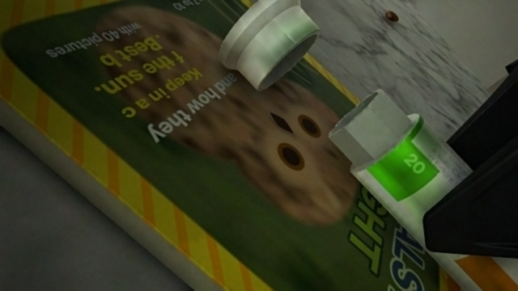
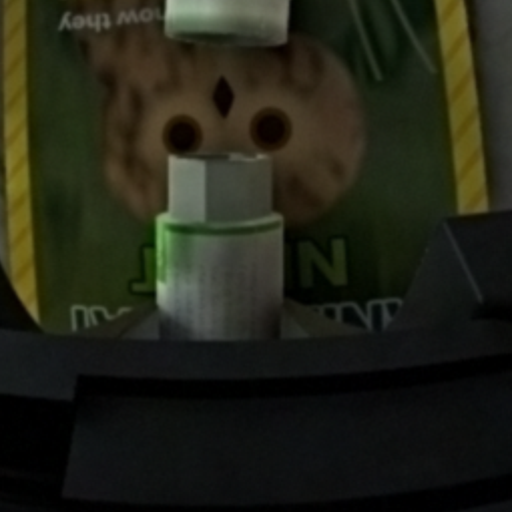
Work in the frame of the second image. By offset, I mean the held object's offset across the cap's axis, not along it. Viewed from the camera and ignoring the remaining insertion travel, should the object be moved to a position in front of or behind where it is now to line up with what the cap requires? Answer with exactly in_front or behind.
behind
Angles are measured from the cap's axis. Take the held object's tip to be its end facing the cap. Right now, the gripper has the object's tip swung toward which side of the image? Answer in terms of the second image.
Left
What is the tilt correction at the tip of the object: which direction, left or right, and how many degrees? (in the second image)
Right, 4.3°
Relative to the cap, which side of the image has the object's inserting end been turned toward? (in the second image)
Left
